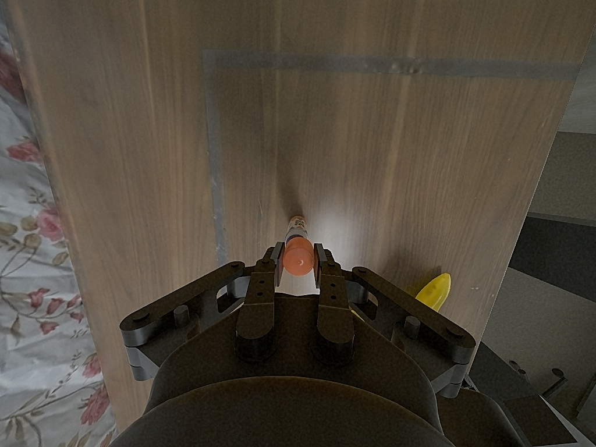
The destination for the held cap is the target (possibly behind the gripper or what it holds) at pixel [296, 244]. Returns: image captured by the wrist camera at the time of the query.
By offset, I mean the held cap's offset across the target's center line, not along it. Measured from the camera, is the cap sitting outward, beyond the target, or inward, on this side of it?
Inward

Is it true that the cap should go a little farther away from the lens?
Yes

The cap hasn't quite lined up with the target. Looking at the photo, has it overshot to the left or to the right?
It has overshot to the right.

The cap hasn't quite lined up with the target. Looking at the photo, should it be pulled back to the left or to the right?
It should be pulled back to the left.
